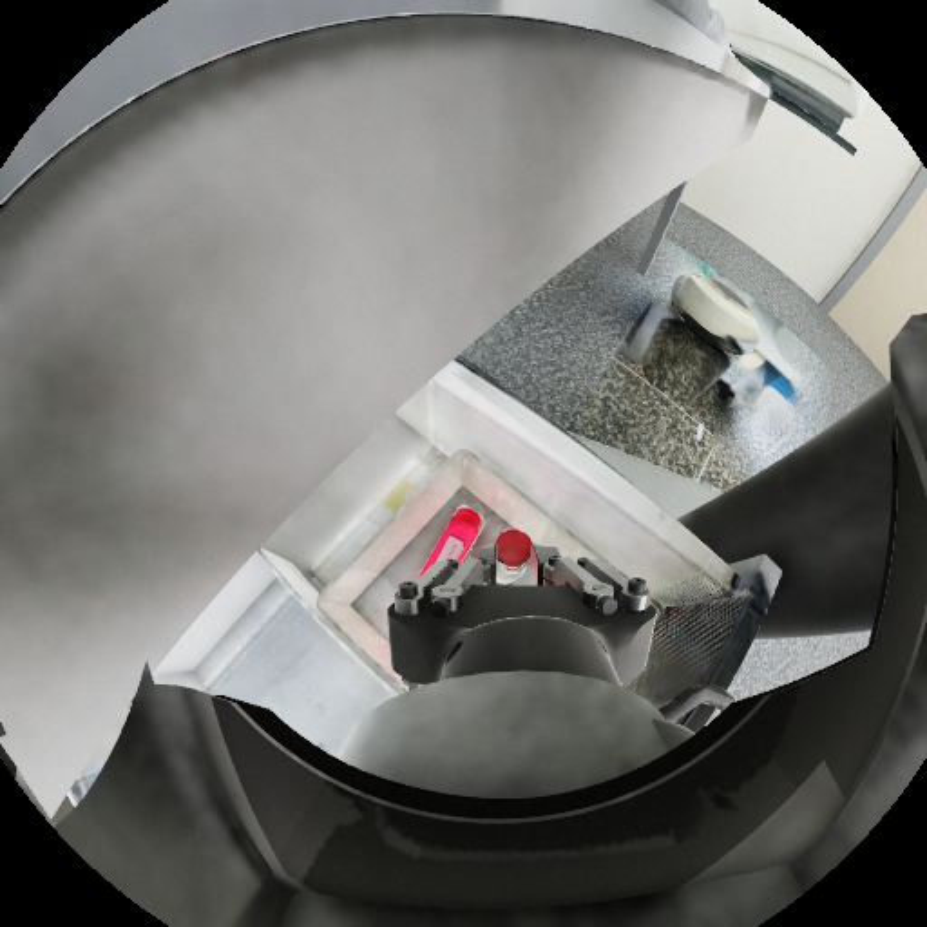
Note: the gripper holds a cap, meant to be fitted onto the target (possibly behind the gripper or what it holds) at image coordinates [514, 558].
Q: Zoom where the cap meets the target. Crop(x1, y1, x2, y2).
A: crop(420, 460, 610, 650)
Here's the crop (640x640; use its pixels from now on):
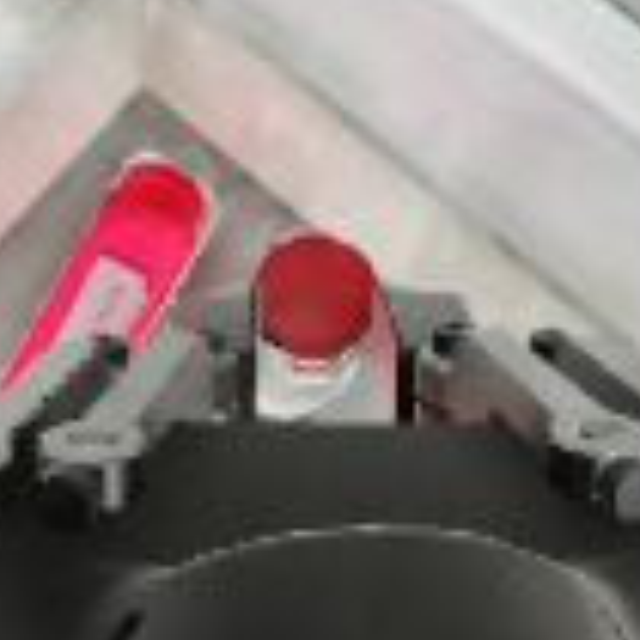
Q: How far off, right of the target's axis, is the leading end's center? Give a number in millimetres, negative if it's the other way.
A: -1.5
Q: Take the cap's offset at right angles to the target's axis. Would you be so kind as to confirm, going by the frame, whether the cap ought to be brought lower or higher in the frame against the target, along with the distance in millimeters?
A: Lower, 5.2 mm
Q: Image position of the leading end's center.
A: (311, 302)
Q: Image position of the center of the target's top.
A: (318, 332)
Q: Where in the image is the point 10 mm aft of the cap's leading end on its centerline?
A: (313, 296)
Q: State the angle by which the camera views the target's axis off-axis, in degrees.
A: 12
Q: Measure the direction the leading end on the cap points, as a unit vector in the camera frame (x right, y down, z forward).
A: [0.09, 0.33, 0.94]
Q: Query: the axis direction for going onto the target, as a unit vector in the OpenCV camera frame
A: [-0.01, 0.38, 0.92]
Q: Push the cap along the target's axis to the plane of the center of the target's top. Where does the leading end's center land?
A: (309, 305)
